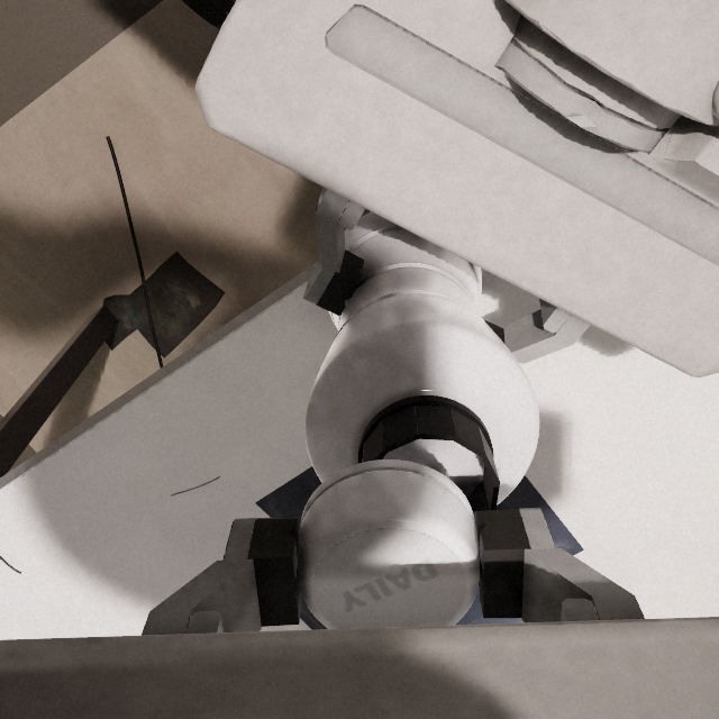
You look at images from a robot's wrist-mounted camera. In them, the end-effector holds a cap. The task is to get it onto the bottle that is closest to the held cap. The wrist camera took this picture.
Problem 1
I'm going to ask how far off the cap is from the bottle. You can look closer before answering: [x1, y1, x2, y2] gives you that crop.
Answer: [240, 280, 630, 670]
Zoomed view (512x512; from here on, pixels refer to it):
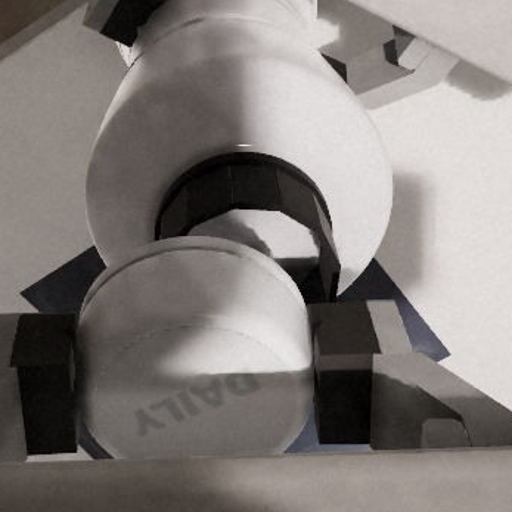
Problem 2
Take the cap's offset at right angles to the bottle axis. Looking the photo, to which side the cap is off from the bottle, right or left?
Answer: Left
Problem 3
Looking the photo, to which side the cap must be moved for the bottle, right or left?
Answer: Right
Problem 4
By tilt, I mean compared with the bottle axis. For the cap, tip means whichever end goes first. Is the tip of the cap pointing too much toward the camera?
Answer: Yes
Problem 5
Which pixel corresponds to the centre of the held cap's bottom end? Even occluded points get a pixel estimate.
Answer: (193, 328)
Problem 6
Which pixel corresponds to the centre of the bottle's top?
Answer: (249, 281)
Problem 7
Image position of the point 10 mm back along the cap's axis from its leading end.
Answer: (194, 367)
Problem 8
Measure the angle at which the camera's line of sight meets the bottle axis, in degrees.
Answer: 34°
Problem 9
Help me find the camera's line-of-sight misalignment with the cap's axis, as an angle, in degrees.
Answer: 40°
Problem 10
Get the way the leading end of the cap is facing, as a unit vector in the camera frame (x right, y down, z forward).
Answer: [0.01, -0.47, 0.88]
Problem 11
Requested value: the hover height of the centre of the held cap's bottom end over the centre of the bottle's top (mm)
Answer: 14.4 mm
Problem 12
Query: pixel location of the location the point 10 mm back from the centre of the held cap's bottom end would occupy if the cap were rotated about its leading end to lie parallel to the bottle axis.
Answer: (194, 364)
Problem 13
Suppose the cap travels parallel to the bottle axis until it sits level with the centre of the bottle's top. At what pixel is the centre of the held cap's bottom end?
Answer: (191, 282)
